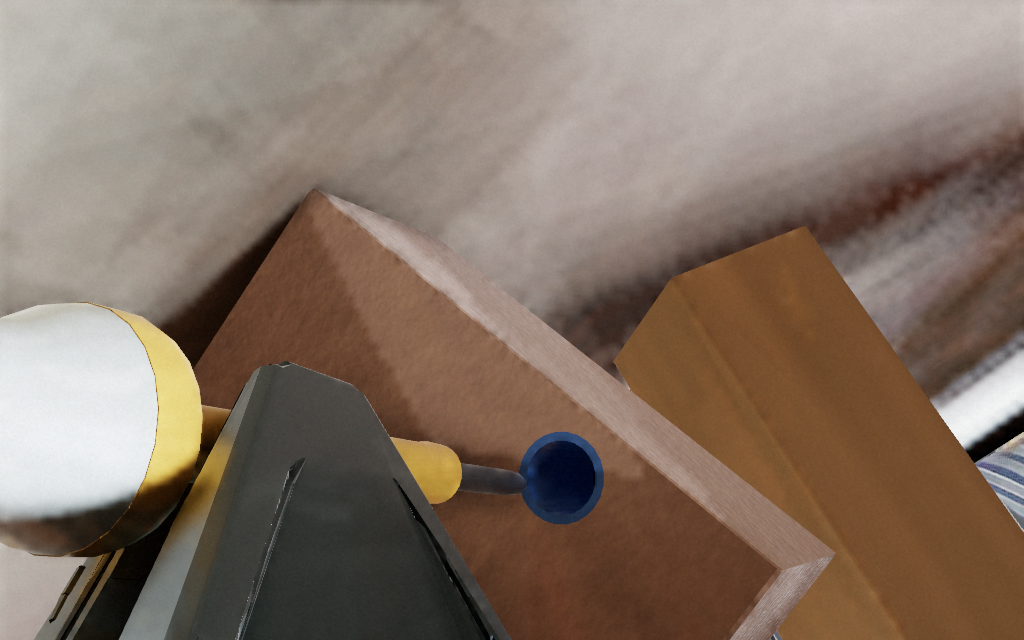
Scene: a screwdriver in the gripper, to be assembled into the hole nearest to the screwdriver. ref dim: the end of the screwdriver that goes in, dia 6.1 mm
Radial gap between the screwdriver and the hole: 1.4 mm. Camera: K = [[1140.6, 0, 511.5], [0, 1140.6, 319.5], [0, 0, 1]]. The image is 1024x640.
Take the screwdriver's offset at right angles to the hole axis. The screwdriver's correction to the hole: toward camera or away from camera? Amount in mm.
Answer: Toward camera, 2.5 mm.
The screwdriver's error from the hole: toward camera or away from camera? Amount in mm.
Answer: Away from camera, 2.5 mm.
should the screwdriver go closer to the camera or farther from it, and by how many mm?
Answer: closer to the camera, 2.5 mm
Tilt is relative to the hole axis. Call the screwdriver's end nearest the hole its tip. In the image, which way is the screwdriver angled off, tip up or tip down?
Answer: Tip down
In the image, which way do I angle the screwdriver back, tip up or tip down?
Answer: Tip up
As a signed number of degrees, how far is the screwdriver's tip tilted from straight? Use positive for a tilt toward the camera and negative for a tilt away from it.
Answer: +2°
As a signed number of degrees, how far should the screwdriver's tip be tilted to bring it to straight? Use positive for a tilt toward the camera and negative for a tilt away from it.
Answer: -2°
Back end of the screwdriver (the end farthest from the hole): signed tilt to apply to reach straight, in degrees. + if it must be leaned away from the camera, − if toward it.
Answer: -2°
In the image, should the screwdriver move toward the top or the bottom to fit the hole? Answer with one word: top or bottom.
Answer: top
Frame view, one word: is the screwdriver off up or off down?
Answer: down
